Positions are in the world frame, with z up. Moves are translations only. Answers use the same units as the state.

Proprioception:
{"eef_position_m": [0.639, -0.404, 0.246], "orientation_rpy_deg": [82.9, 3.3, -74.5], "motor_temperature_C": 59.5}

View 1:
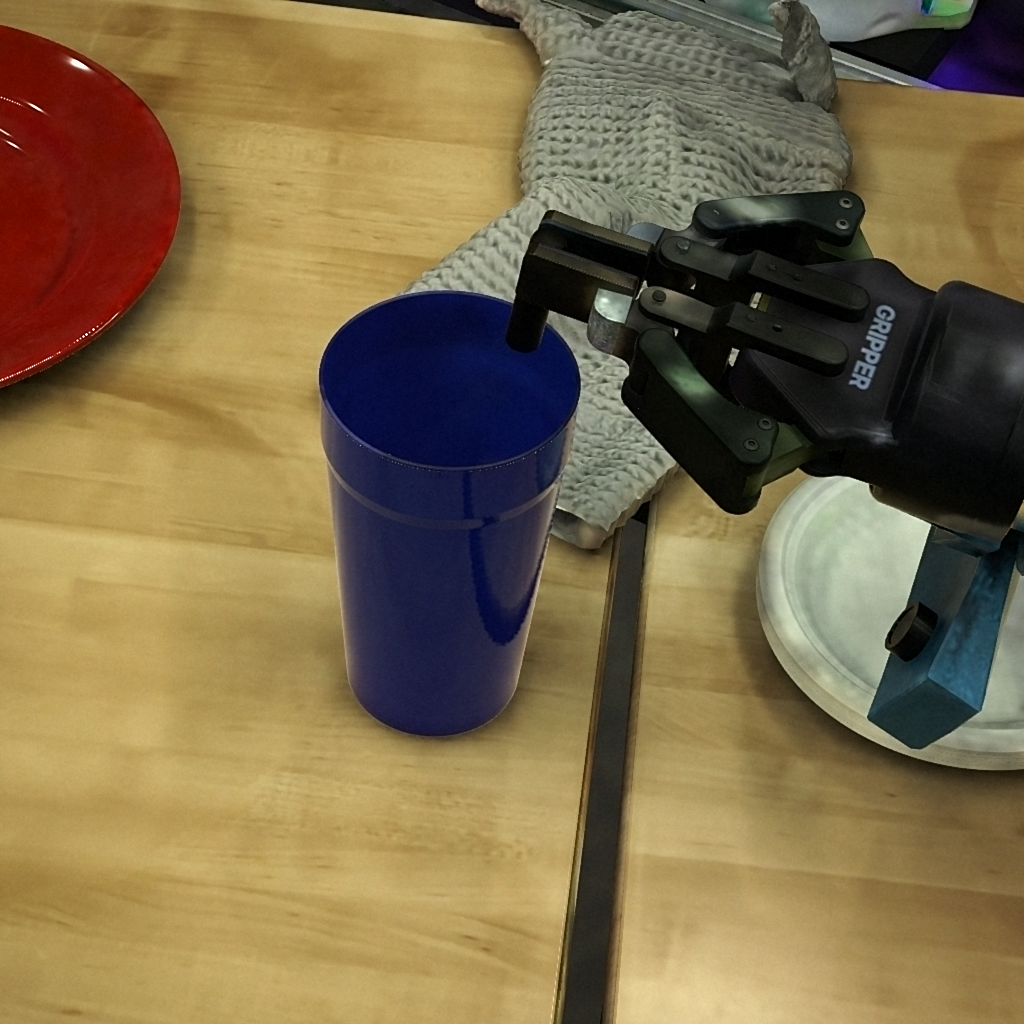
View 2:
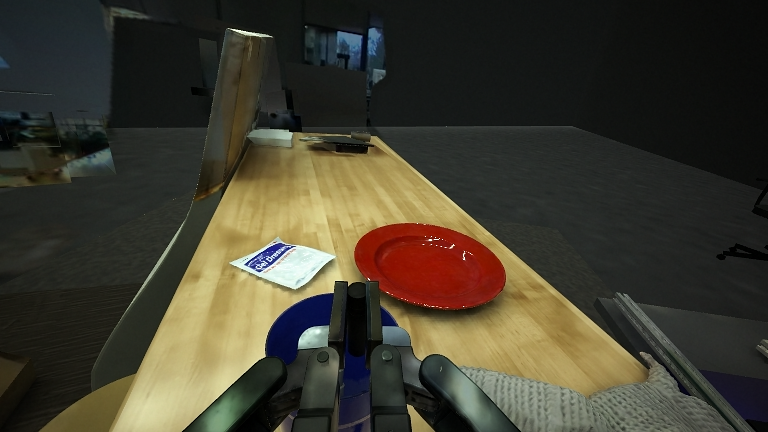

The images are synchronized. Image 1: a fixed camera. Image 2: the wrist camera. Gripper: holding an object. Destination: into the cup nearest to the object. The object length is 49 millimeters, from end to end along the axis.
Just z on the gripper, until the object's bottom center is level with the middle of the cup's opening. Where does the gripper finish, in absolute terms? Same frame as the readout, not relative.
[0.639, -0.404, 0.234]
